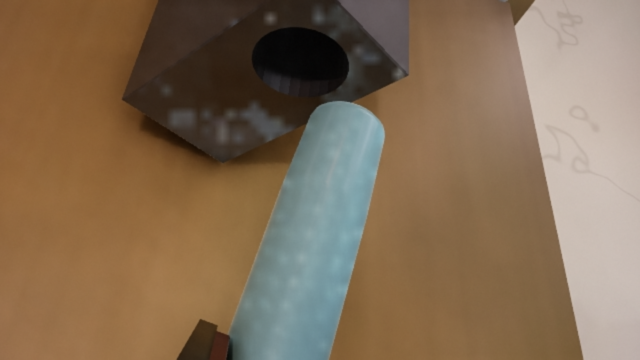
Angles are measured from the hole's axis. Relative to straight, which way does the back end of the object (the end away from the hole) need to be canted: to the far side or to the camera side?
Camera side

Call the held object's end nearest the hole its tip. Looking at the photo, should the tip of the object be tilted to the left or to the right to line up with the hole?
To the left.

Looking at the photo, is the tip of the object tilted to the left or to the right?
To the right.

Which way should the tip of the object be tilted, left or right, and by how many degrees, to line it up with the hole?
Left, 11 degrees

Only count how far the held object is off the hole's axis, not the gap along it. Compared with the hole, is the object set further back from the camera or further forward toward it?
Further back

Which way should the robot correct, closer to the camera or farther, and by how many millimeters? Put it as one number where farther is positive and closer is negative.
-1.1 mm

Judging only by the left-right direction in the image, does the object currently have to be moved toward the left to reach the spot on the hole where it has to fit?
Yes

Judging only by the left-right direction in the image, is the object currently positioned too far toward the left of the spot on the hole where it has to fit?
No
